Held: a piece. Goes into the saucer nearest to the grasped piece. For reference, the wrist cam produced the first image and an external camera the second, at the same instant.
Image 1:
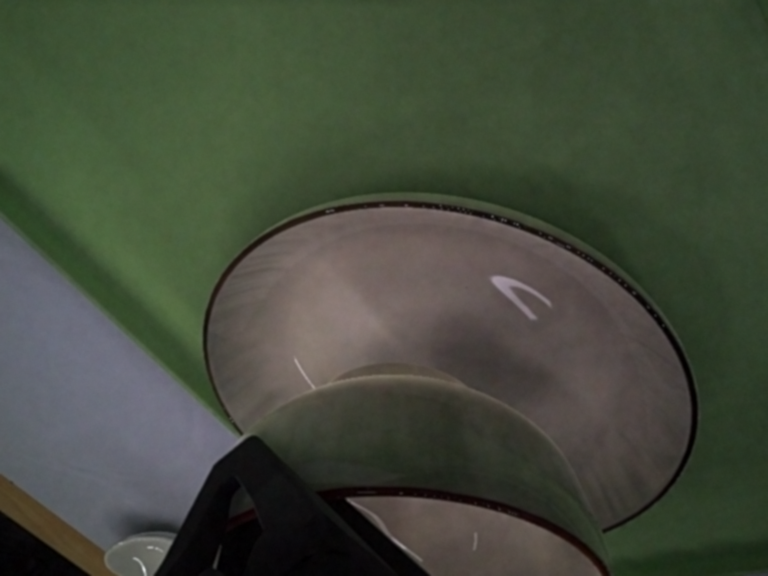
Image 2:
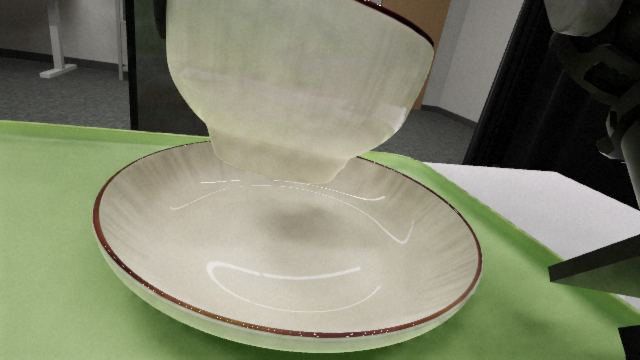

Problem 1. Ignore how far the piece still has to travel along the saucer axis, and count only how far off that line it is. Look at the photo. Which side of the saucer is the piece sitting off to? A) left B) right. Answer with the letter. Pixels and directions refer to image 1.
A
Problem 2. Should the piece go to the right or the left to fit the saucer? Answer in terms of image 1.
It should go to the right.
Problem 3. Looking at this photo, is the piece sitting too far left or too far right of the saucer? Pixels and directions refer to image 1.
It's sitting too far left.
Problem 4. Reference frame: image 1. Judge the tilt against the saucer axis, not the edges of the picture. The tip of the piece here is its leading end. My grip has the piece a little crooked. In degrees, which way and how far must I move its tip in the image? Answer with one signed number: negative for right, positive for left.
-11°
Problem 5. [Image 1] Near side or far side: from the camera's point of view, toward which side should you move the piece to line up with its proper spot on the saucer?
Far side
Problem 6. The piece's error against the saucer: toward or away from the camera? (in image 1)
Toward
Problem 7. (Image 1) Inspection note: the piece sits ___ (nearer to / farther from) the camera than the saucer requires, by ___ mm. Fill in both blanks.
Nearer to, 10.7 mm
